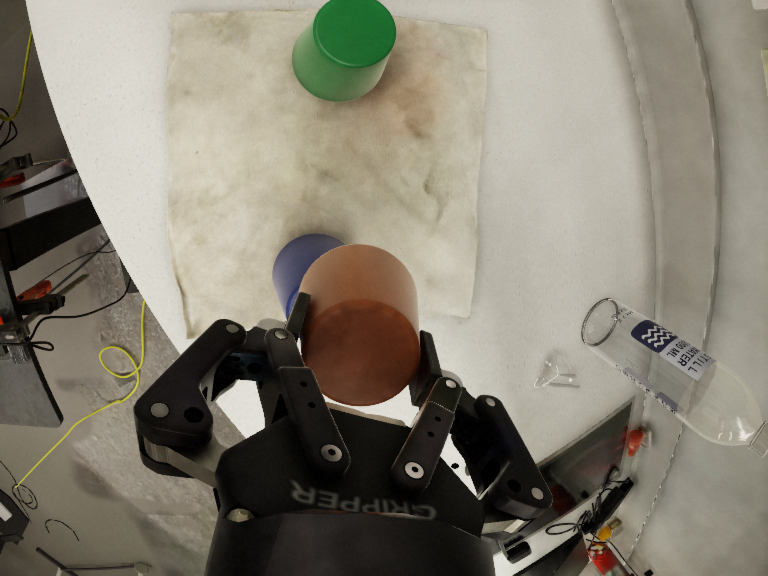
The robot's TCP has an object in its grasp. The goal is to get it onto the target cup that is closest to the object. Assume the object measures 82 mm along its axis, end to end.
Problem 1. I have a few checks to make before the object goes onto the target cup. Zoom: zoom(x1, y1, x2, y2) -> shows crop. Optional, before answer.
zoom(200, 190, 470, 460)
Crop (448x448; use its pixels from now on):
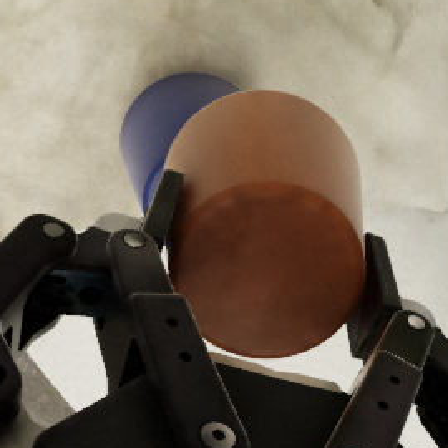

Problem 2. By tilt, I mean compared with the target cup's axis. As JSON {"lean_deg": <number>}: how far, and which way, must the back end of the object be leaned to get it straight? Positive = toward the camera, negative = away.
{"lean_deg": -8}

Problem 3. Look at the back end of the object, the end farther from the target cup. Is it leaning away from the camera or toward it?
Toward it

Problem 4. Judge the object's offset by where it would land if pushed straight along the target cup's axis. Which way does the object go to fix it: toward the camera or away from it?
Away from the camera, 6.5 mm.

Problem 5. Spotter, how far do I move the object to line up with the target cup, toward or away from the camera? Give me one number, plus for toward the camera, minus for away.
-6.5 mm

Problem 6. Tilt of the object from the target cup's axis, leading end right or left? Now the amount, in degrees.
right, 7 degrees

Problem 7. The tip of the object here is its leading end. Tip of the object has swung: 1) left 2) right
2

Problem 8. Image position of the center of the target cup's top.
(206, 204)

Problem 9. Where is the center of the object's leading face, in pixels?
(261, 187)

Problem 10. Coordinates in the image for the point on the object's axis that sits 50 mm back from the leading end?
(264, 235)

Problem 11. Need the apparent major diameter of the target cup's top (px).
124 px

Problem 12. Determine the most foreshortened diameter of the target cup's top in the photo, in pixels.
112 px

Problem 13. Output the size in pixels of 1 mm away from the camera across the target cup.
2.2

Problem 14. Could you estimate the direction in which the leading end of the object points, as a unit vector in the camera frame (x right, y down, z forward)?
[-0.09, -0.26, 0.96]

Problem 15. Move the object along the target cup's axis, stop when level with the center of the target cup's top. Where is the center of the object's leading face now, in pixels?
(254, 172)
